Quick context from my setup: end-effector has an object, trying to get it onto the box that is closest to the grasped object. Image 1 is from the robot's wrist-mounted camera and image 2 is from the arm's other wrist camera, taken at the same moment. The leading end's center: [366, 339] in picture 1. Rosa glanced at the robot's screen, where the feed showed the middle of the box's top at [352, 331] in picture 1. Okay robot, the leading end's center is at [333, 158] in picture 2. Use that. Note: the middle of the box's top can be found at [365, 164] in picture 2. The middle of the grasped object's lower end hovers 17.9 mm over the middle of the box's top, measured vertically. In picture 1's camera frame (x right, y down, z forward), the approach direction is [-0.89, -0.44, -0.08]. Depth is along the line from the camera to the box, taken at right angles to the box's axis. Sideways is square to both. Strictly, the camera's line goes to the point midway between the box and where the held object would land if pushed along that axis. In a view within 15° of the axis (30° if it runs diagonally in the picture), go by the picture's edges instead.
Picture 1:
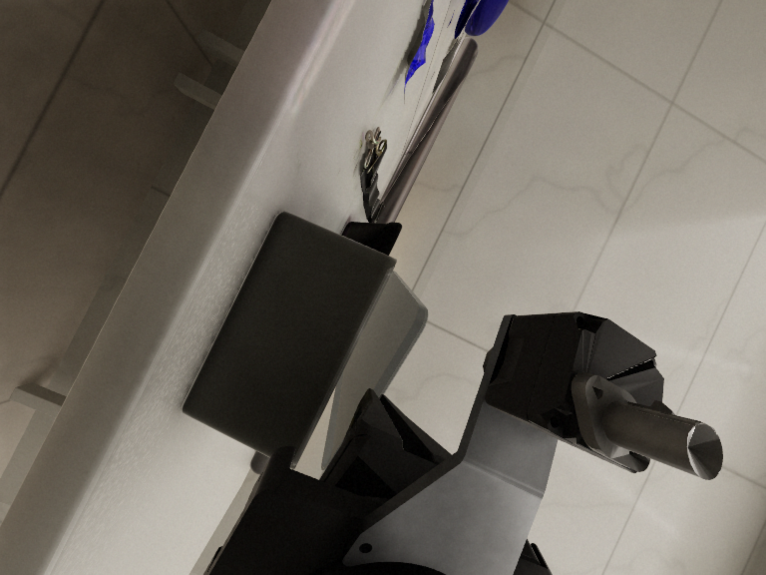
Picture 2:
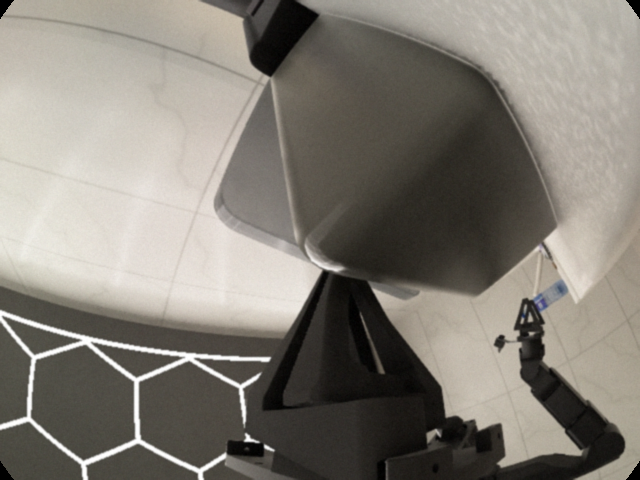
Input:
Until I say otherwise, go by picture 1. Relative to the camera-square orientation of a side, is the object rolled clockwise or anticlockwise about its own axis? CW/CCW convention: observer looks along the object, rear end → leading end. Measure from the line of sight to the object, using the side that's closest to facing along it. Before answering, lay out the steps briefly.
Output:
Across its leading end, its midline runs from [334, 393] to [400, 280]
Square to the camera, that would run from [333, 404] to [395, 280]
So it's rolled about 20° anticlockwise
Answer: Anticlockwise
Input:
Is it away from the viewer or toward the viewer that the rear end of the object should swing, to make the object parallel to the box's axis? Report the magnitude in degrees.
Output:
Toward, 5 degrees
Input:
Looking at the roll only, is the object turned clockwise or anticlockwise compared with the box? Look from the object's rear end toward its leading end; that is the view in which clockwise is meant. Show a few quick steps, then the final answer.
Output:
Across its leading end, its midline runs from [334, 393] to [400, 280]
Matched to the box, that would run from [333, 399] to [398, 279]
So it's rolled about 9° anticlockwise
Answer: Anticlockwise
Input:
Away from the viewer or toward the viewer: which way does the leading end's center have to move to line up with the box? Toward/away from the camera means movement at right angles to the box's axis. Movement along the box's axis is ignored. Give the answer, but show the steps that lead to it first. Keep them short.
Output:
Picture 1: leading end at [366, 339], box at [352, 331]
Picture 2: leading end at [333, 158], box at [365, 164]
Let g be the gap along the axis, d the offset away from picture 1's camera, and s the offset downward in picture 1
s ≈ 0.6 mm
In picture 1 it looks 16.4 mm out along the axis: 1.0 g - 0.05 d = 16.4
In picture 2 it looks -21.6 mm across the axis (right is positive): -0.76 d - 0.65 s = -21.6
Solving: g = 17.8 mm, d = 27.9 mm
Answer: Toward
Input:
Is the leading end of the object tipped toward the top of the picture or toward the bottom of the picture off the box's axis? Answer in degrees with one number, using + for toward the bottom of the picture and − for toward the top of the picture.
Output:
-1
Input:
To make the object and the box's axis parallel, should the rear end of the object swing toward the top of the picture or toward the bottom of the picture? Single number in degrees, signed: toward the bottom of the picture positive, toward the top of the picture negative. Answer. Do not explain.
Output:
-1
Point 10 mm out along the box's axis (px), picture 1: [361, 336]
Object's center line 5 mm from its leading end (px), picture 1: [370, 341]
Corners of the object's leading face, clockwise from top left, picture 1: [390, 267], [422, 308], [318, 480], [342, 351]
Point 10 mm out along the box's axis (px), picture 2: [356, 174]
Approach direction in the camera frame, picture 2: [0.56, -0.60, -0.57]
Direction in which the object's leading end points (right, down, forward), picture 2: [0.60, -0.53, -0.60]
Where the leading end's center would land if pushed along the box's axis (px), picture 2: [347, 141]
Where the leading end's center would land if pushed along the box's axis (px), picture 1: [350, 331]
